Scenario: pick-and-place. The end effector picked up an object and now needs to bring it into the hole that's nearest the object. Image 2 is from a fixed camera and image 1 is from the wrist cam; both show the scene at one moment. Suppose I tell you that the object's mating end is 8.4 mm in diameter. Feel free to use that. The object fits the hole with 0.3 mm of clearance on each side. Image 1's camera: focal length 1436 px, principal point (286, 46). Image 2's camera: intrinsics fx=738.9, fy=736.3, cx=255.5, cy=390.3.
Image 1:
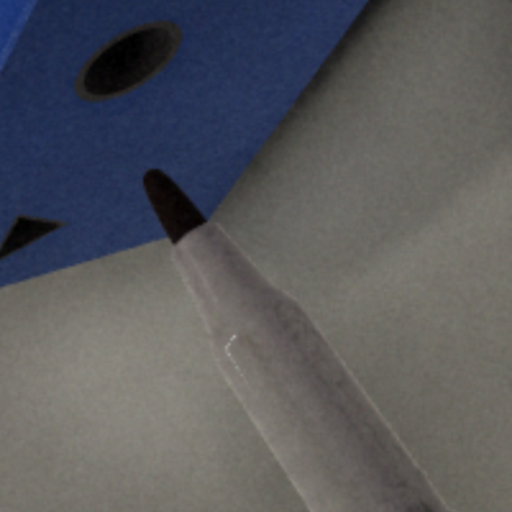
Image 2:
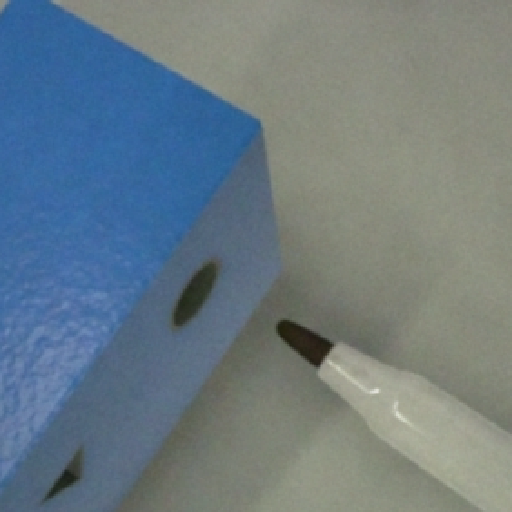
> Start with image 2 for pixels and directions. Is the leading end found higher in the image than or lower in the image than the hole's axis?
Higher

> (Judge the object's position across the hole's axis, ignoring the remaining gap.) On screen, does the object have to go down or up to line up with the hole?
Down

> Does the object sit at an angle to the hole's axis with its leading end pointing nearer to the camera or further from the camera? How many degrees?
3 degrees nearer

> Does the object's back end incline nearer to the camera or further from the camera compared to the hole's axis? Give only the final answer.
Further

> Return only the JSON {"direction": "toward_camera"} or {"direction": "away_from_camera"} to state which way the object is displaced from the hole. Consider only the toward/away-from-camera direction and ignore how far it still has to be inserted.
{"direction": "toward_camera"}

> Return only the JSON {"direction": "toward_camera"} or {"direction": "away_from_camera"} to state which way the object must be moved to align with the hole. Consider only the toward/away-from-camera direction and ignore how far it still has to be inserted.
{"direction": "away_from_camera"}

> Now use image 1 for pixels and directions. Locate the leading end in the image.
(148, 171)

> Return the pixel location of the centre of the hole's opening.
(129, 62)

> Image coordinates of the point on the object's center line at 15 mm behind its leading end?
(249, 320)

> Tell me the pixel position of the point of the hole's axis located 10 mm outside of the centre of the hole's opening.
(185, 149)

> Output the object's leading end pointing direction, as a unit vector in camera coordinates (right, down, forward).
[-0.57, -0.75, 0.34]

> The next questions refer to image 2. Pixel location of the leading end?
(277, 323)

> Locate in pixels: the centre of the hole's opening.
(195, 294)

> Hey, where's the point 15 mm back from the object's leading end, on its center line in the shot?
(388, 398)

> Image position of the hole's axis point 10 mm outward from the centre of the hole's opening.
(262, 336)

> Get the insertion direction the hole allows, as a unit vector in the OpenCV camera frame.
[-0.83, -0.54, 0.18]

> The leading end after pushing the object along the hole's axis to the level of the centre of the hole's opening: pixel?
(193, 270)

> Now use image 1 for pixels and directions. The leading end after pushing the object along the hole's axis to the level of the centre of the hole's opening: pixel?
(80, 63)

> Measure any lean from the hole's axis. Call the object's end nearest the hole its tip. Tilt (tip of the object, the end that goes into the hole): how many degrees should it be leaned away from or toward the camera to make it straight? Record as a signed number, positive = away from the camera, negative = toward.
4°

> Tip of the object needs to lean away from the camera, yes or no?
Yes

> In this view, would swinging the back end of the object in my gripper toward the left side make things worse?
No

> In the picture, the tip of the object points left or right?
left
